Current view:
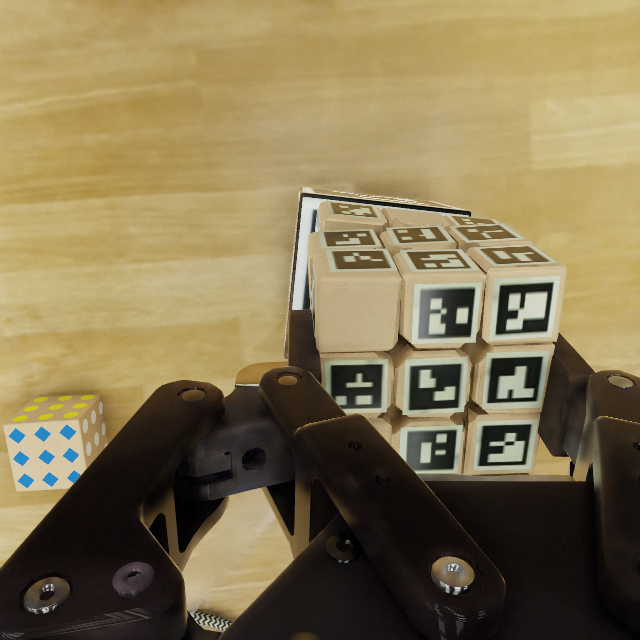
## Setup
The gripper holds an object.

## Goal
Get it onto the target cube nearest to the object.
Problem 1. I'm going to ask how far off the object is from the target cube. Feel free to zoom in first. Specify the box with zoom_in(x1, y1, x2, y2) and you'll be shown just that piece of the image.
zoom_in(170, 160, 560, 550)
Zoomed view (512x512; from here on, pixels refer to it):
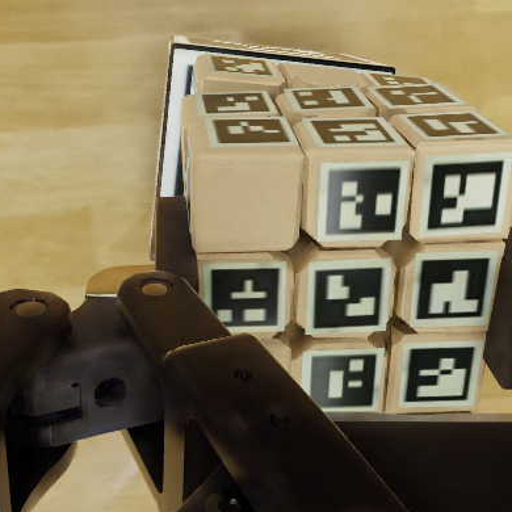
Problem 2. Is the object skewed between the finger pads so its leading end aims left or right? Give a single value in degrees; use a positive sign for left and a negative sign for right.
0
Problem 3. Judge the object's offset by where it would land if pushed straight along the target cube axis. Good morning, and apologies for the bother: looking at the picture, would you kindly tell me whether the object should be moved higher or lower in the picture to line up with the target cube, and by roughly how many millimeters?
Higher, by 0.9 mm
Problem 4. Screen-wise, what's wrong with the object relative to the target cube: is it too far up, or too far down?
It's too far down on the screen.
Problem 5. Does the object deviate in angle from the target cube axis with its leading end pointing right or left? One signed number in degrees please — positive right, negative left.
+1
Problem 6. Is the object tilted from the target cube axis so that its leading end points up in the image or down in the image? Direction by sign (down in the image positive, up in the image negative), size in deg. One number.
-11
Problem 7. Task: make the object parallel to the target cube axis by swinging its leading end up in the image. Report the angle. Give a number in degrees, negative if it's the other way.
-11
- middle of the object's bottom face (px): (298, 177)
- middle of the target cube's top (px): (269, 167)
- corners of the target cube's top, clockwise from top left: (170, 41), (398, 66), (361, 282), (148, 262)
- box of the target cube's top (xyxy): [148, 41, 398, 282]
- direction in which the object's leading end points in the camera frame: [-0.02, -0.42, 0.91]
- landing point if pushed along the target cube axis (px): (293, 170)
